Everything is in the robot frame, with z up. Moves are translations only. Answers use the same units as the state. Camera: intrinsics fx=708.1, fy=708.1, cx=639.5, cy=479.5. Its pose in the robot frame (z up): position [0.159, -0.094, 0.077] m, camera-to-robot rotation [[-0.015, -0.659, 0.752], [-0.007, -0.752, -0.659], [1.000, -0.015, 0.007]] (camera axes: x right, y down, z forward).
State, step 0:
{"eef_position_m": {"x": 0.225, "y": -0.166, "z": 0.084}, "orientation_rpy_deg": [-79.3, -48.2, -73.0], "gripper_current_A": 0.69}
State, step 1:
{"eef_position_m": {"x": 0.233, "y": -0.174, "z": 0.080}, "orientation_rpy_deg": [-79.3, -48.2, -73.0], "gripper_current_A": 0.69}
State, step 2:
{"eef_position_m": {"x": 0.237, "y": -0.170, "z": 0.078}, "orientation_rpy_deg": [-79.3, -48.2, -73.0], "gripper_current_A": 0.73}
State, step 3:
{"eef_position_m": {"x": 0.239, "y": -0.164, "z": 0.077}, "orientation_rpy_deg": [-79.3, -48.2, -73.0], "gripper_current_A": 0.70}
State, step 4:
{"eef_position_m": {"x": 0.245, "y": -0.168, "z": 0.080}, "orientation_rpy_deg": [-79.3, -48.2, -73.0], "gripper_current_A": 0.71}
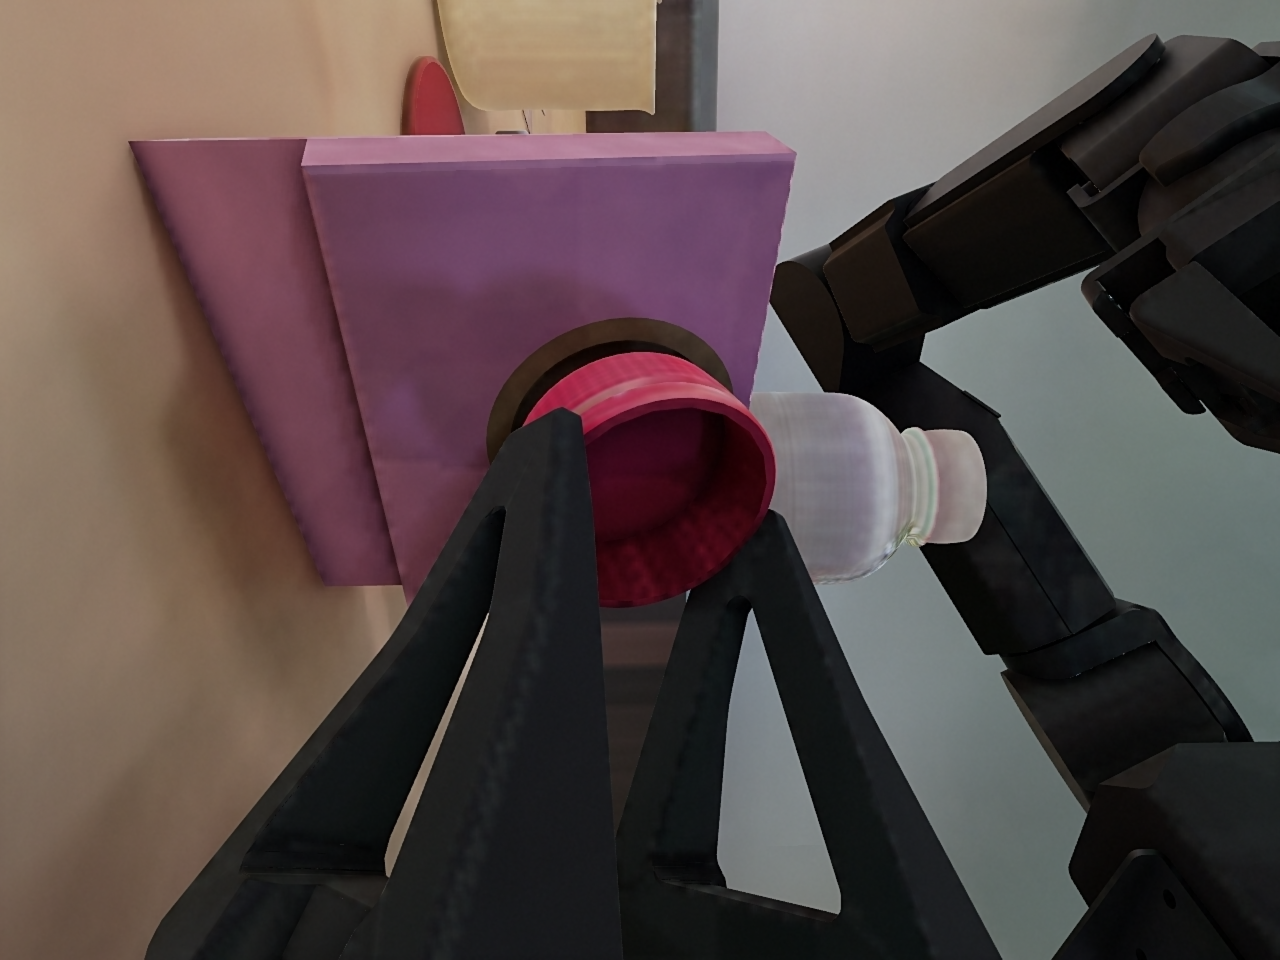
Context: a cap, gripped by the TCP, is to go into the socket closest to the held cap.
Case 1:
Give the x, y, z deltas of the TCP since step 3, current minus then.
{"x": 0.006, "y": -0.004, "z": 0.003}

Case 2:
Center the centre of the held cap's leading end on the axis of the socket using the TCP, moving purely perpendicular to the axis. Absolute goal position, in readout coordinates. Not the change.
{"x": 0.246, "y": -0.178, "z": 0.083}

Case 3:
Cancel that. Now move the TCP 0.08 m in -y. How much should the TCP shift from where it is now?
{"x": 0.000, "y": -0.080, "z": 0.000}
